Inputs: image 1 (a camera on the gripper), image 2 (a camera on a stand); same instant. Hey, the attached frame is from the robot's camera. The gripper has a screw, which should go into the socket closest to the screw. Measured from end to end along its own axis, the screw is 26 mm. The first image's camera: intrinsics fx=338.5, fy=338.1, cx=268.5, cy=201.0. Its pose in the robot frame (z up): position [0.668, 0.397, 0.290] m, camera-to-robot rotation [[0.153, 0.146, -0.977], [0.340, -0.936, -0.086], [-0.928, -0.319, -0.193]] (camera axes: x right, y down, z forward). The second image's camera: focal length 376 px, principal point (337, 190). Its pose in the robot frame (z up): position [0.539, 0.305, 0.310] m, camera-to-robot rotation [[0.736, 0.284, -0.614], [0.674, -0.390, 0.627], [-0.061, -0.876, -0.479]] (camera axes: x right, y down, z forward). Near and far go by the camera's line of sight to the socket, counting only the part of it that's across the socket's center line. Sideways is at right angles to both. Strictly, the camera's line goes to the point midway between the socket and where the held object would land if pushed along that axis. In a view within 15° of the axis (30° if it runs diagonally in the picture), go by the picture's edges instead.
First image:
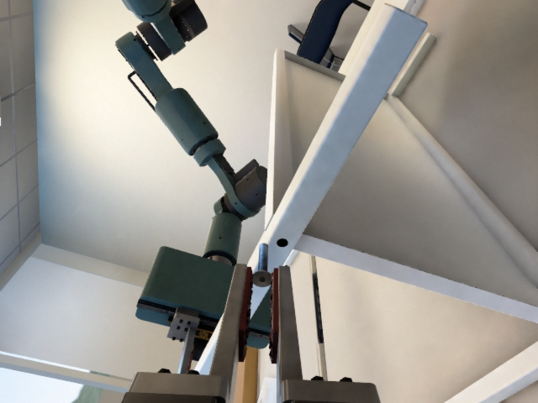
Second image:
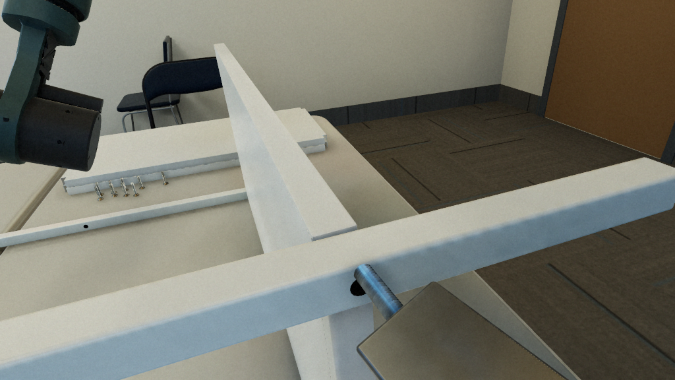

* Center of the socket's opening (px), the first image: (282, 242)
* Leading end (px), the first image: (263, 245)
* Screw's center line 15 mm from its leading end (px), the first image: (262, 264)
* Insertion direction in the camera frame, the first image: [0.02, -0.57, 0.82]
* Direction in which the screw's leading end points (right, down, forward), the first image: [0.02, -0.51, 0.86]
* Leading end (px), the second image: (361, 270)
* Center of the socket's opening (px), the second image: (361, 286)
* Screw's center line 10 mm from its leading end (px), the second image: (382, 297)
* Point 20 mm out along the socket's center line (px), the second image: (396, 345)
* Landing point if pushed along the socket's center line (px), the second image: (353, 258)
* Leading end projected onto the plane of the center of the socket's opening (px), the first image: (264, 239)

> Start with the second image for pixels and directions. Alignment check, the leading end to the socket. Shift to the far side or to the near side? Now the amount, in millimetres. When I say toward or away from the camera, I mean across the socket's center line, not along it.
10.1 mm to the far side

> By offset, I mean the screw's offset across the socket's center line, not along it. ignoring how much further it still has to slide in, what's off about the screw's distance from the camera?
it's too close

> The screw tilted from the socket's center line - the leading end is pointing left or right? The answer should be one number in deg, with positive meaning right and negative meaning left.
-4

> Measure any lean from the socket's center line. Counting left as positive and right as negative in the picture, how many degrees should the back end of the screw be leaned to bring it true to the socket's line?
4°
